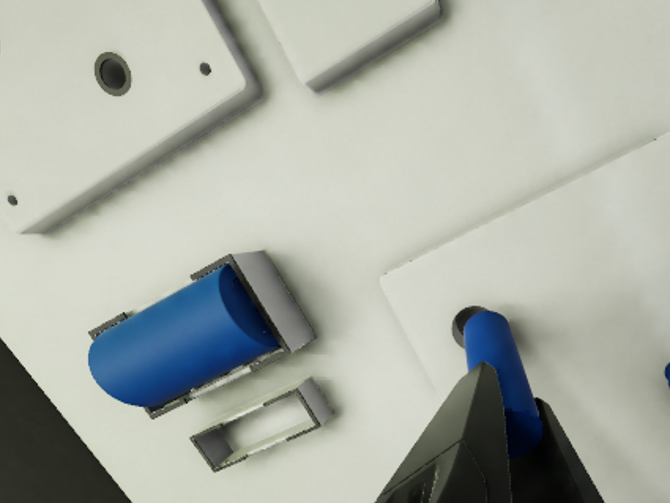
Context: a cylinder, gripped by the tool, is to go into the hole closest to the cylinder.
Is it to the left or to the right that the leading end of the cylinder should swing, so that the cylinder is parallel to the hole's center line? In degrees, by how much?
9° right

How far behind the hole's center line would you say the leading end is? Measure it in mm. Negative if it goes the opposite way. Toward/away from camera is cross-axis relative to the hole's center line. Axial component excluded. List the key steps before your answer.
Leading end at (486, 331), hole at (475, 329)
Gap along the axis ≈ 4.7 mm
Pushed straight in, it lands at (486, 327)
Its miss has a component of 3.4 px toward the viewer
Scale that way ≈ 2.73 px/mm
Offset = 3.4 / 2.73 = 1.2 mm
Answer: -1.2

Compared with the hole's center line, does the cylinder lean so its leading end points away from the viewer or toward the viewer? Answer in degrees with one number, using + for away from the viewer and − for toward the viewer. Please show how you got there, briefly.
Leading end at (486, 331)
30 mm back along its center line: (498, 385)
If it were straight, that would be at (484, 360)
The difference has a component of 23.6 px away from the viewer
At about 3.44 px/mm, that's 23.6 / 3.44 = 6.9 mm
Its rear end leans asin(6.9 / 30) = 13° that way, so its leading end points toward the viewer
Answer: -13

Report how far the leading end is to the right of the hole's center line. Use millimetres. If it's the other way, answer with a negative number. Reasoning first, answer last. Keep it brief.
Leading end at (486, 331), hole at (475, 329)
Gap along the axis ≈ 4.7 mm
Pushed straight in, it lands at (486, 327)
Its miss has a component of 11.2 px to the right
Scale that way ≈ 2.82 px/mm
Offset = 11.2 / 2.82 = 4.0 mm
Answer: +4.0
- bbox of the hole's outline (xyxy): [451, 306, 499, 352]
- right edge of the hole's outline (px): (499, 332)
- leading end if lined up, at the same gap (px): (474, 333)
